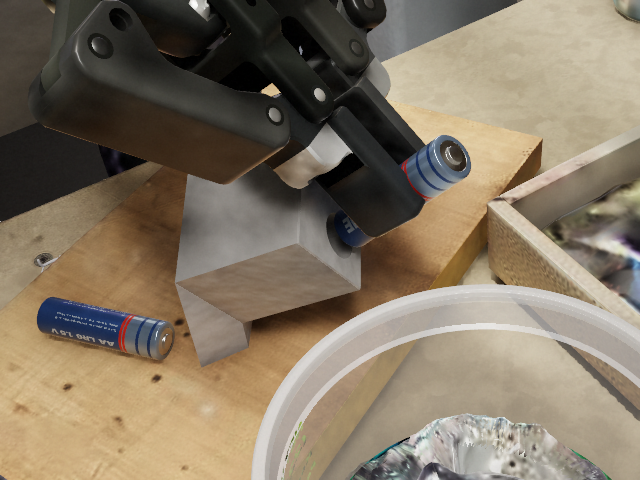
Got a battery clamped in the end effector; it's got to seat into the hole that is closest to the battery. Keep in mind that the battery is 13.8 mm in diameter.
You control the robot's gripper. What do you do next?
Tilt the battery's back end 12° down in the image and 19° away from the camera, pivoting on its leading end. Move the battery 0.13 cm down in the image and 0.44 cm toward the camera. Then guide it straight in.

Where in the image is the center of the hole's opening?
[339, 235]

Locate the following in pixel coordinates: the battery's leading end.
[350, 227]

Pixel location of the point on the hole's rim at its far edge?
[350, 232]

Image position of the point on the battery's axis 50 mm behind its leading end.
[455, 154]

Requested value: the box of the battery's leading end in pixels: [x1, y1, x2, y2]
[332, 208, 368, 247]

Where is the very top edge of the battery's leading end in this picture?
[341, 208]

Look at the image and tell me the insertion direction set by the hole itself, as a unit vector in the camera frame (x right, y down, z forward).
[-0.83, 0.27, 0.49]

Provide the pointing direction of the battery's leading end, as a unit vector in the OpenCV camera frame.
[-0.55, 0.40, 0.73]

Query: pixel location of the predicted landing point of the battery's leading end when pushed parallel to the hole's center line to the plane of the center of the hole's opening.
[344, 229]

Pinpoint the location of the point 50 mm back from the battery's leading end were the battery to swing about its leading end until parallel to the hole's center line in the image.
[496, 180]

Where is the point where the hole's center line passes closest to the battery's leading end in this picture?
[345, 233]

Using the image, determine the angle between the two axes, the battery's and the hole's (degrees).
22°
